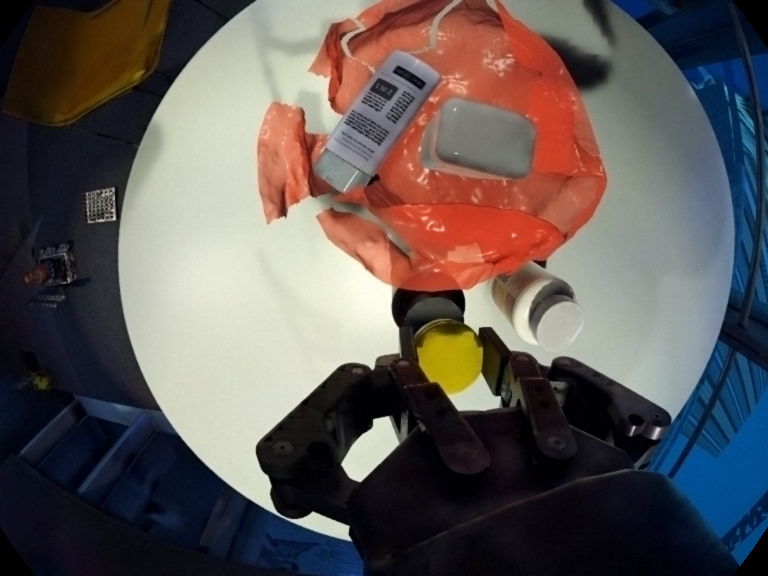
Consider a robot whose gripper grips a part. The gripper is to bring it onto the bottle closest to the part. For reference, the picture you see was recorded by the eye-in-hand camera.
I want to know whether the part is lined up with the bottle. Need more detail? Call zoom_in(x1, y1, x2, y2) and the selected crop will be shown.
zoom_in(350, 260, 510, 420)
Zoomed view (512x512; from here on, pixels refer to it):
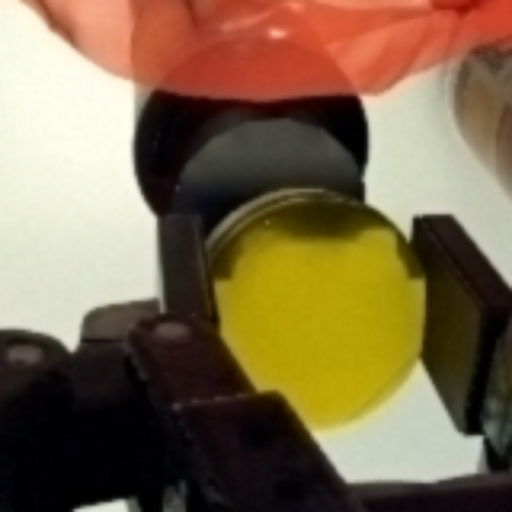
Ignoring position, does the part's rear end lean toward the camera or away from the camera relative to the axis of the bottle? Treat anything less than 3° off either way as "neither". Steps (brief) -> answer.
If it were straight, the part would be seen about 33° from end-on
It's seen about 16° from end-on
Its rear end leans 33 - 16 = 17° toward the camera, so its leading end points away from the camera
So: Toward
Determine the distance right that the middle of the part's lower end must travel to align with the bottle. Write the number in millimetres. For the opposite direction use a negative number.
-0.5
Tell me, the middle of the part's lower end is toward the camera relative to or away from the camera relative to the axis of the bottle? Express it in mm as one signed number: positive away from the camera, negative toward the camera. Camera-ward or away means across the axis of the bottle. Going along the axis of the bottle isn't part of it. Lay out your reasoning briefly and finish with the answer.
Leading end at (299, 300), bottle at (270, 212)
Gap along the axis ≈ 12.7 mm
Pushed straight on, it lands at (289, 265)
Its miss has a component of 56.4 px away from the camera
Scale that way ≈ 4.73 px/mm
Offset = 56.4 / 4.73 = 11.9 mm
So: 11.9
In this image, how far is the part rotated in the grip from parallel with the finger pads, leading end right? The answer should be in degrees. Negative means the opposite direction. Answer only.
0
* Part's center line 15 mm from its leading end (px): (316, 320)
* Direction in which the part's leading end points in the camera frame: [0.00, 0.00, 1.00]
